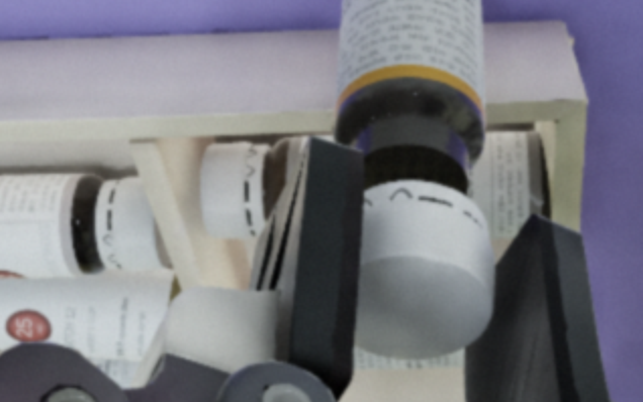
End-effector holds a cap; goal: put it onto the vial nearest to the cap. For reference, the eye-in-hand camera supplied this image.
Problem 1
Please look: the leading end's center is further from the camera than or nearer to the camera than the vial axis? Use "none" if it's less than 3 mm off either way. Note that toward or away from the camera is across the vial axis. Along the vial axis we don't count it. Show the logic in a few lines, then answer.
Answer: Leading end at (412, 234), vial at (408, 185)
Gap along the axis ≈ 17.3 mm
Pushed straight on, it lands at (413, 141)
Its miss has a component of 44.3 px nearer to the camera
Scale that way ≈ 4.56 px/mm
Offset = 44.3 / 4.56 = 9.7 mm
Final answer: nearer

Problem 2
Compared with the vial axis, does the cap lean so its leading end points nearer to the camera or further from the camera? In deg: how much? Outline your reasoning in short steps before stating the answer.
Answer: If it were straight, the cap would be seen about 51° from end-on
It's seen about 47° from end-on
Its rear end leans 51 - 47 = 4° nearer to the camera, so its leading end points further from the camera
Final answer: further, 4°
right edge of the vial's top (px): (468, 186)
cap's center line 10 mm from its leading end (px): (410, 290)
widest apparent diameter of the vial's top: 121 px
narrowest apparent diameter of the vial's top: 79 px
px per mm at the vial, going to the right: 6.6
